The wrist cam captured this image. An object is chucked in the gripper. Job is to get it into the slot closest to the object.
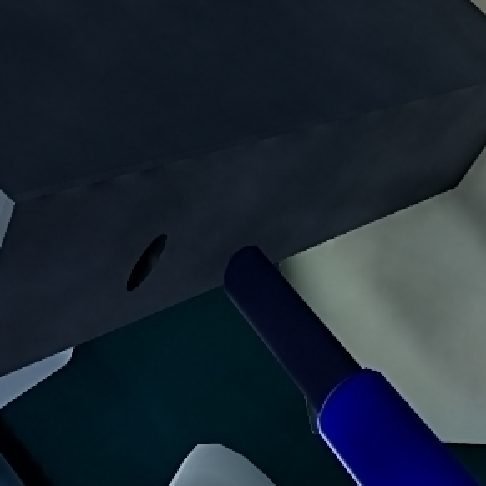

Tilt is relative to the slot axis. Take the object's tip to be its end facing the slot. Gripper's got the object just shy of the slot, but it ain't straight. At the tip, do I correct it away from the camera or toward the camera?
Toward
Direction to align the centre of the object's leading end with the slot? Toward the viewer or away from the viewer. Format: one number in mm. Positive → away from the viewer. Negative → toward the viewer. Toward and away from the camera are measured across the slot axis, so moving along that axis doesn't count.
2.3
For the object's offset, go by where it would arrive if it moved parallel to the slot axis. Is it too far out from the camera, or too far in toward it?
Too far in toward the camera, 2.3 mm.
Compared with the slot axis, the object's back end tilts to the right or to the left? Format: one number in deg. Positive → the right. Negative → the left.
-4.8
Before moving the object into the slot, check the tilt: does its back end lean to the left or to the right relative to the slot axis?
Left
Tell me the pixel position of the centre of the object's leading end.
(229, 255)
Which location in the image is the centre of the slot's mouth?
(146, 262)
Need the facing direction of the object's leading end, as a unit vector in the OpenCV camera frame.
[-0.63, -0.73, 0.26]
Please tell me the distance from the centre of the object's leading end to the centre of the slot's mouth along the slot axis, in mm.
6.8
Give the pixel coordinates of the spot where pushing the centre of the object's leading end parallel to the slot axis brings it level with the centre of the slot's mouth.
(188, 212)
